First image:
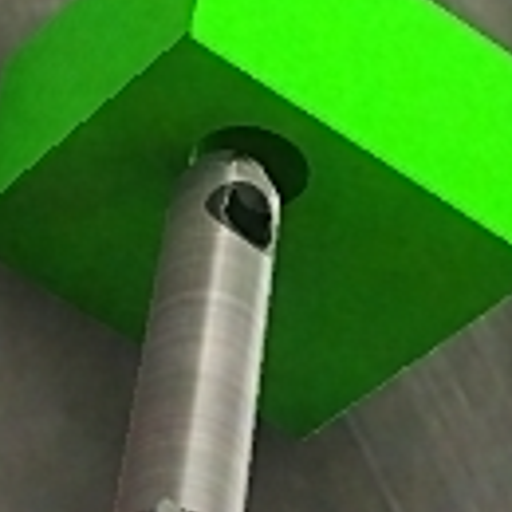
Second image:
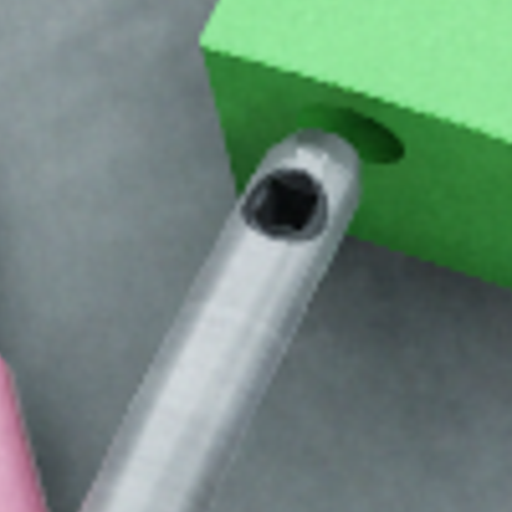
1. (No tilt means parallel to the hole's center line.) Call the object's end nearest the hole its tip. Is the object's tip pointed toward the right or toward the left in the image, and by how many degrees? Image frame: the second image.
Toward the right, 5°

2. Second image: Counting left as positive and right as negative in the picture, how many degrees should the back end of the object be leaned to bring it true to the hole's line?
-5°

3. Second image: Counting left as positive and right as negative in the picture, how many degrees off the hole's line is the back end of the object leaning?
5°

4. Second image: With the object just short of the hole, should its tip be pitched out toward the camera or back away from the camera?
Out toward the camera

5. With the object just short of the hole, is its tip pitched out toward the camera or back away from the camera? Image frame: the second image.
Back away from the camera

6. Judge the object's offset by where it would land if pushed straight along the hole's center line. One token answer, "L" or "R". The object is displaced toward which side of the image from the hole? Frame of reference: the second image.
L

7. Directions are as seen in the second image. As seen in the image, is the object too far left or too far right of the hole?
Too far left

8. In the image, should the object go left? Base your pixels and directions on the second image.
No

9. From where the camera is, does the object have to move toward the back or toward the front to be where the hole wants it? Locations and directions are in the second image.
front

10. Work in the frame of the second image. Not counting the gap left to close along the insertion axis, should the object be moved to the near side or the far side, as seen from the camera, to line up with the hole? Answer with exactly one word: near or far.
near
